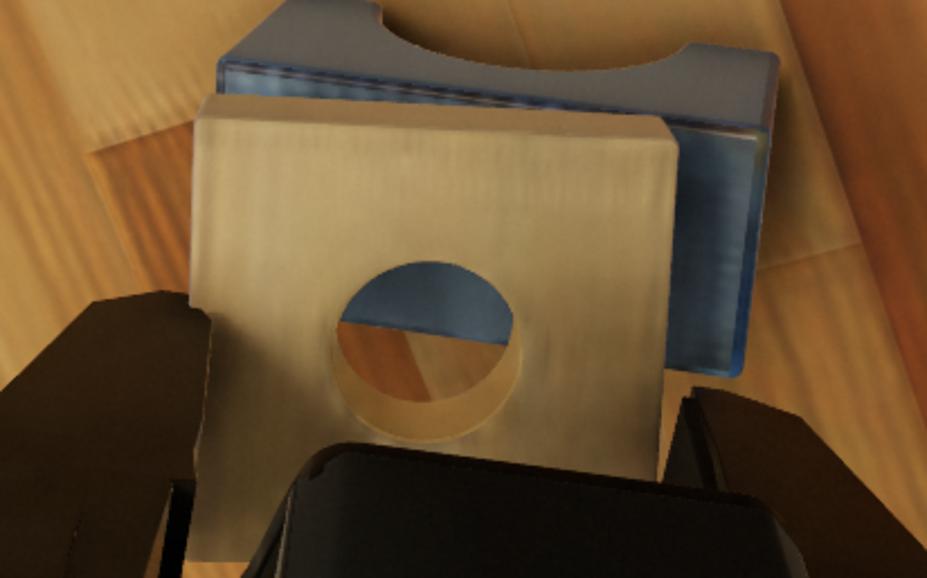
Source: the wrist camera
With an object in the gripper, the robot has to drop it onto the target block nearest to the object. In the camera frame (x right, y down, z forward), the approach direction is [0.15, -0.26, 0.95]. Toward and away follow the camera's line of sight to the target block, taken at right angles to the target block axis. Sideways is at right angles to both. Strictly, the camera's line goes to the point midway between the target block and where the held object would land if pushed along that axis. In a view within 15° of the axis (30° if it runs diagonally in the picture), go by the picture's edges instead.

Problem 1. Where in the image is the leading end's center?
(427, 312)
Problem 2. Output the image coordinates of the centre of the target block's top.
(478, 221)
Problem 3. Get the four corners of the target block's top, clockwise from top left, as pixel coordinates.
(212, 55), (773, 128), (742, 386), (204, 307)
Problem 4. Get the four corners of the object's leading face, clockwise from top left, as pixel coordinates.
(204, 91), (666, 109), (636, 520), (191, 514)
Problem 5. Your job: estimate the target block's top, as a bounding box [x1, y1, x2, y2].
[204, 55, 773, 386]
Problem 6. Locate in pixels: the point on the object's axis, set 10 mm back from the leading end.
(430, 348)
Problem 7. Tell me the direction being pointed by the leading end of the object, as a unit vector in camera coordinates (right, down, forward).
[-0.10, -0.16, 0.98]
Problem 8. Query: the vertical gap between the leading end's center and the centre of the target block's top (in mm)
22.8
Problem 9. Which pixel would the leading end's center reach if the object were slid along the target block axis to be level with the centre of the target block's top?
(475, 224)
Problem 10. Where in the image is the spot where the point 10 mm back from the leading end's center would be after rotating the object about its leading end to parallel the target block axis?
(403, 358)
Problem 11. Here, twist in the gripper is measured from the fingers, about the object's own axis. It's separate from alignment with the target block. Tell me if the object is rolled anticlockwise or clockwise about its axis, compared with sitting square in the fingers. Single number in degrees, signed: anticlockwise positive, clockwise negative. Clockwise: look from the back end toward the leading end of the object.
7
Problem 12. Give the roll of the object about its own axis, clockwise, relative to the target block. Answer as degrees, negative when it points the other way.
-1
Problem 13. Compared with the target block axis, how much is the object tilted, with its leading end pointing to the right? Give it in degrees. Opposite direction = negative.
-10
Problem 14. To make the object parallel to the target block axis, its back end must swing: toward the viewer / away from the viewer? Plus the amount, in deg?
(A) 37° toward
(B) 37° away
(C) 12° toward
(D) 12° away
D
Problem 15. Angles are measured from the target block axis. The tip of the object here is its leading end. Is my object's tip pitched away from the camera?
Yes.
